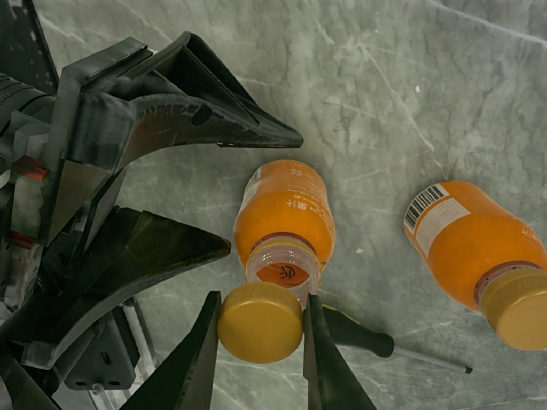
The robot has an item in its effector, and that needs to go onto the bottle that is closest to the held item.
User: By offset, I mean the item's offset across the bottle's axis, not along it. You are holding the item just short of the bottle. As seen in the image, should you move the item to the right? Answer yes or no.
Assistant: Yes
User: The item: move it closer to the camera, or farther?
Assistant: Closer
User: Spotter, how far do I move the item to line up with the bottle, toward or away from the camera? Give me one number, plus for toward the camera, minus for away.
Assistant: +11.7 mm
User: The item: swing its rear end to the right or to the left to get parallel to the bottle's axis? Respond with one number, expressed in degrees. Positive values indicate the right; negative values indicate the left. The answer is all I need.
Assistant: -1
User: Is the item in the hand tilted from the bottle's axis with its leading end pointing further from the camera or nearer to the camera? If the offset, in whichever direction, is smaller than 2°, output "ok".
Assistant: ok
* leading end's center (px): [261, 314]
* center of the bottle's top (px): [282, 289]
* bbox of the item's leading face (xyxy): [221, 281, 302, 345]
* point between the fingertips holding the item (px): [261, 313]
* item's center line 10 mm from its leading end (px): [260, 329]
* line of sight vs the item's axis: 42°
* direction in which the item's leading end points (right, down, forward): [0.03, -0.41, 0.91]
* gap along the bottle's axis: 6.2 mm
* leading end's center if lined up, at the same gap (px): [281, 297]
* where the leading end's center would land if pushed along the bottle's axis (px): [262, 305]
